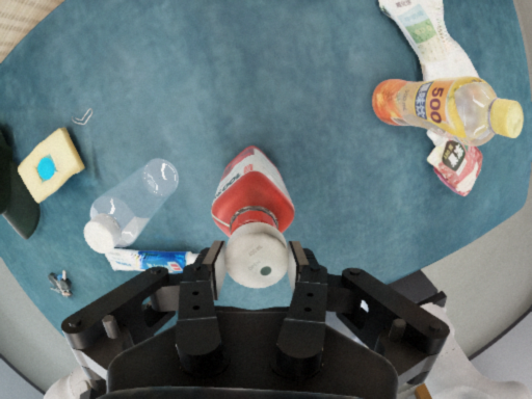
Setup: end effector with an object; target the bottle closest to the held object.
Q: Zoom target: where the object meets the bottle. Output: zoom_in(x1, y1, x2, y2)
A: zoom_in(200, 190, 310, 300)
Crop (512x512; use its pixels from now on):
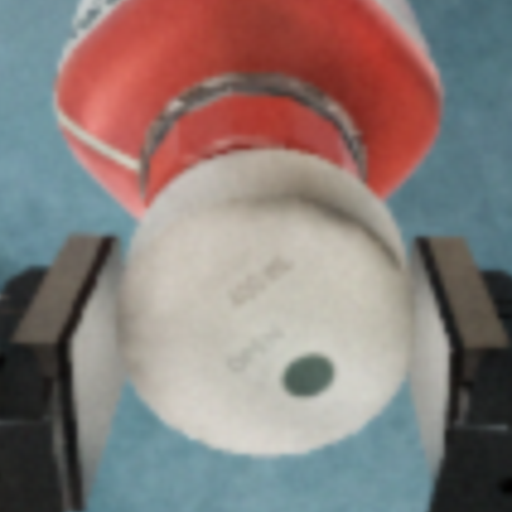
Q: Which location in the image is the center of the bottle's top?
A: (254, 234)
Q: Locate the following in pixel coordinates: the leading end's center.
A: (267, 277)
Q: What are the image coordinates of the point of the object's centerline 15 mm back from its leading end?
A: (265, 327)
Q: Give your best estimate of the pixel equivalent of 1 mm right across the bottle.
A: 6.5
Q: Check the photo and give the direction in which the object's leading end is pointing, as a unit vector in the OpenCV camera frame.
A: [-0.01, -0.26, 0.97]
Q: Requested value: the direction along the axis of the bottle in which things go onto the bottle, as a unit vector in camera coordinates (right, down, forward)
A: [-0.07, -0.38, 0.92]
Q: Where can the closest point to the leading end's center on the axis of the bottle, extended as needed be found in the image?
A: (256, 276)
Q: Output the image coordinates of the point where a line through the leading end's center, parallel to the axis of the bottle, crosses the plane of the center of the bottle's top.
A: (265, 235)
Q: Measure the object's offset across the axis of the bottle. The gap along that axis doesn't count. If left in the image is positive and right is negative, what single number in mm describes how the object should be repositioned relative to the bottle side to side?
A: +1.6 mm
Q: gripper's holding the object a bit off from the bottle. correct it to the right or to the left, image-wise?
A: to the left
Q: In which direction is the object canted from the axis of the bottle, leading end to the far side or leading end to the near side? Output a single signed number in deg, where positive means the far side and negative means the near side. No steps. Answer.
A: 7.6
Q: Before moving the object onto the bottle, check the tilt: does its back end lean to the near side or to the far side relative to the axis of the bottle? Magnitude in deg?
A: Near side, 7.6°
